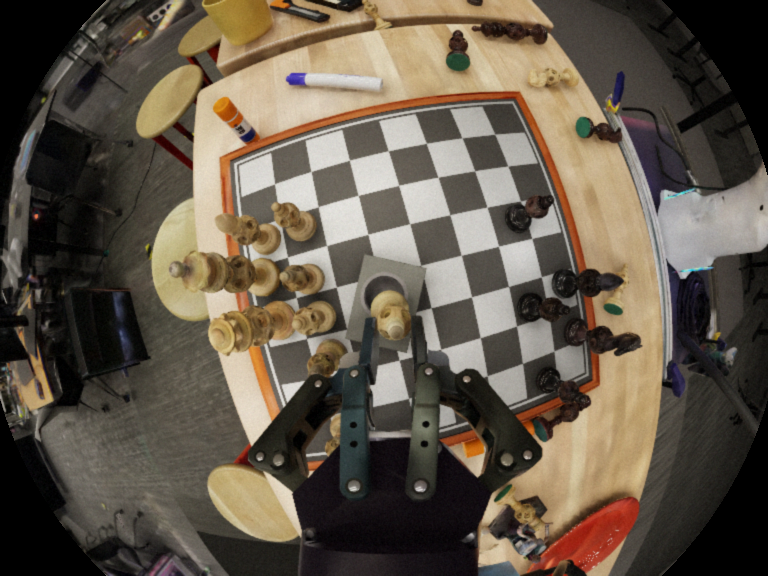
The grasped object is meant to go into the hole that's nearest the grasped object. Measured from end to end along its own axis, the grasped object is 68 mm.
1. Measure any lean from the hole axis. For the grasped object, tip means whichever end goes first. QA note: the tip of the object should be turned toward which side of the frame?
Right
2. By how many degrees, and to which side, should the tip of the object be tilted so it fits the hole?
4.0° to the right
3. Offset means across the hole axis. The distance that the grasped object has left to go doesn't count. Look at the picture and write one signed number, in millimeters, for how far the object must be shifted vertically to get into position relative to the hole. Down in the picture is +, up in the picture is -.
-9.5 mm
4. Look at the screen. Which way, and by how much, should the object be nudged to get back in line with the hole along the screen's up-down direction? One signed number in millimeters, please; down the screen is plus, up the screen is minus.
-9.5 mm
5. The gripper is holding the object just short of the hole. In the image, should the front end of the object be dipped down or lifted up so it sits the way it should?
down
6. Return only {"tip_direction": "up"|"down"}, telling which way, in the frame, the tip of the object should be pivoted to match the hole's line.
{"tip_direction": "down"}
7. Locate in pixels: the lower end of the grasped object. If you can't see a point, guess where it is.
(389, 309)
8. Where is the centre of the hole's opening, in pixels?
(384, 296)
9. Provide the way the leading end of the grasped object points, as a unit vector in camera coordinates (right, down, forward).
[-0.05, -0.12, 0.99]
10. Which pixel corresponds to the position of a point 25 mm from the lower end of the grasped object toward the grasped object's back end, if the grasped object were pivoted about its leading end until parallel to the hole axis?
(389, 311)
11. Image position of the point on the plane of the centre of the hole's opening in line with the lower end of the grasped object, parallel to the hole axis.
(389, 308)
